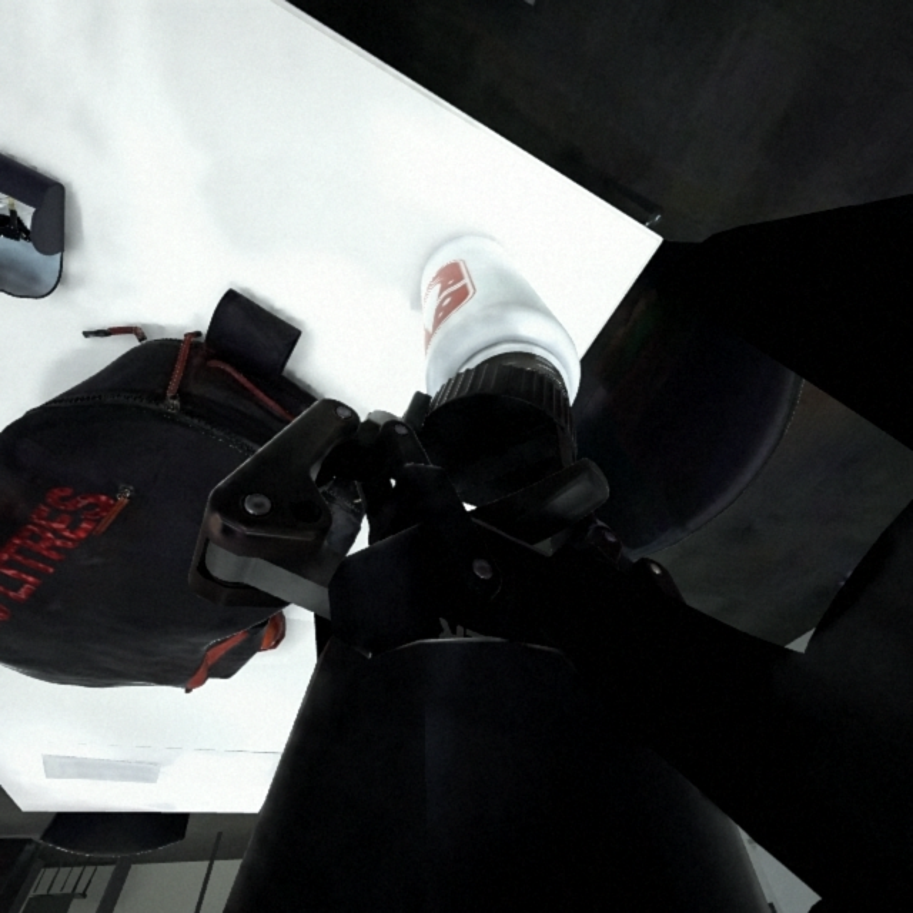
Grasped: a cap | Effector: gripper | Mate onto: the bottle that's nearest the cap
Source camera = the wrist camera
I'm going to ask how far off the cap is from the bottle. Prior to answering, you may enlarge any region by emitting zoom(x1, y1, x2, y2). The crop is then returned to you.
zoom(400, 310, 670, 580)
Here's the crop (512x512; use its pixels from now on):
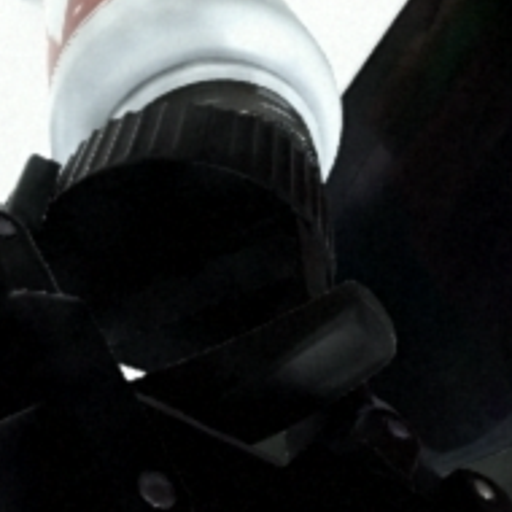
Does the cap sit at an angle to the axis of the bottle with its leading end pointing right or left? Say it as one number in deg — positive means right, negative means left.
16
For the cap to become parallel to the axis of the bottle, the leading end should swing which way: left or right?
left
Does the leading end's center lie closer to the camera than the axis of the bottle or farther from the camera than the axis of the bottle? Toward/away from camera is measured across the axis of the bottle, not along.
closer
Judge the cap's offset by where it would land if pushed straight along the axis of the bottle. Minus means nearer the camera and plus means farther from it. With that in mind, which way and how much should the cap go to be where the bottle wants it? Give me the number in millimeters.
+9 mm
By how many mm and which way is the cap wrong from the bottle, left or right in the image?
9 mm left
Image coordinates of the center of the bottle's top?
(219, 206)
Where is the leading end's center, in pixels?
(189, 222)
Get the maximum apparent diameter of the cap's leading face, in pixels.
276
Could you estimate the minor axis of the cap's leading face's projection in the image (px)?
214
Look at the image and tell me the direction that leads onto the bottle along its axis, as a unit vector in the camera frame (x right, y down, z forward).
[-0.08, -0.63, 0.78]
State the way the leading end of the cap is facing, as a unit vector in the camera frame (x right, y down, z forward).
[0.19, -0.68, 0.71]
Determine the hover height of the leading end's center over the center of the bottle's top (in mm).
16
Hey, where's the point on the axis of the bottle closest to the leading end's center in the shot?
(230, 240)
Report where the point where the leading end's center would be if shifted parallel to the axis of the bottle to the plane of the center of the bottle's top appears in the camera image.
(179, 188)
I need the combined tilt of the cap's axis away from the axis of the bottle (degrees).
16
